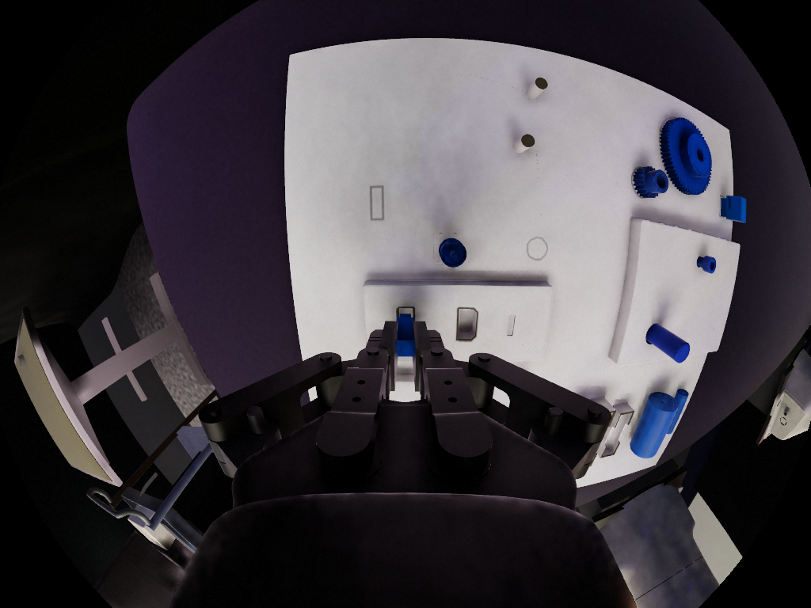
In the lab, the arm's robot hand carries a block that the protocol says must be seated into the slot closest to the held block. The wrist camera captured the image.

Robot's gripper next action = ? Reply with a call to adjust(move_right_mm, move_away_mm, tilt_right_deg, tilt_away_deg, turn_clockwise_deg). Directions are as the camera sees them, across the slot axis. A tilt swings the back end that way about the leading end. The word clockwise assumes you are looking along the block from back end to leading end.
adjust(-0.1, -0.5, -4, -2, 1)
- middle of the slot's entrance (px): (406, 324)
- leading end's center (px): (405, 327)
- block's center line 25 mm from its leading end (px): (406, 347)
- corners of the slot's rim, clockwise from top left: (398, 308), (413, 308), (413, 339), (399, 339)
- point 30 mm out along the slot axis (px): (402, 345)
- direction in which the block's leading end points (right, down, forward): [-0.01, -0.34, 0.94]
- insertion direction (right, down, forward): [0.06, -0.30, 0.95]
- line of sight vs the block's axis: 24.5 degrees
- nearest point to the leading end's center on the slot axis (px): (405, 326)
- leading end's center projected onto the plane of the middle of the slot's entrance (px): (406, 325)
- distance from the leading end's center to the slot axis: 0.0005 m
